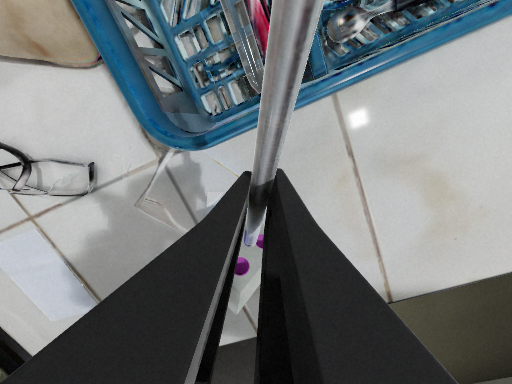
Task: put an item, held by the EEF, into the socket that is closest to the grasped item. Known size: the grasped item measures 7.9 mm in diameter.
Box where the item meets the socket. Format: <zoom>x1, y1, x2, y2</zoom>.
<zoom>200, 200, 300, 300</zoom>
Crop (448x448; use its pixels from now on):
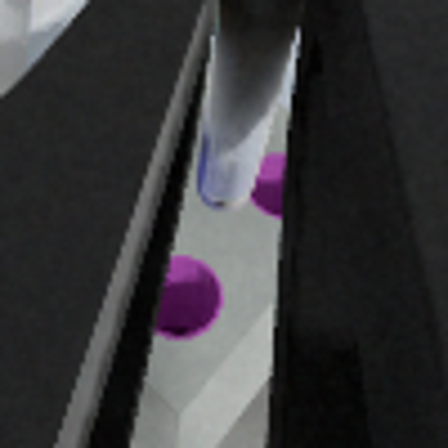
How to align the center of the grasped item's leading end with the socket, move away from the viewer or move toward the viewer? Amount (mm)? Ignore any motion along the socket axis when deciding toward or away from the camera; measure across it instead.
3 mm toward
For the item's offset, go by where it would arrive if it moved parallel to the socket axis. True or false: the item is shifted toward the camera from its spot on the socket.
False
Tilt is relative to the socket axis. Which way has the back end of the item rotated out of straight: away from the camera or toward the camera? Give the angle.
Toward the camera, 12°
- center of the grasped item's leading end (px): (224,184)
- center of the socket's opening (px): (180,296)
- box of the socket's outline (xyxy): [141, 259, 219, 335]
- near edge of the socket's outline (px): (173,335)
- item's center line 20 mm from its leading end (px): (237,120)
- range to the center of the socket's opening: 13.7 cm
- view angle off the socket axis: 26 deg
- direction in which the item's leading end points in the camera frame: [-0.10, 0.59, 0.80]
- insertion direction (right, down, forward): [-0.12, 0.74, 0.66]
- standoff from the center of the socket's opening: 29 mm
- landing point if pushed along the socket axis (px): (206,284)
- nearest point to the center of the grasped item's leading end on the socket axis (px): (194,196)
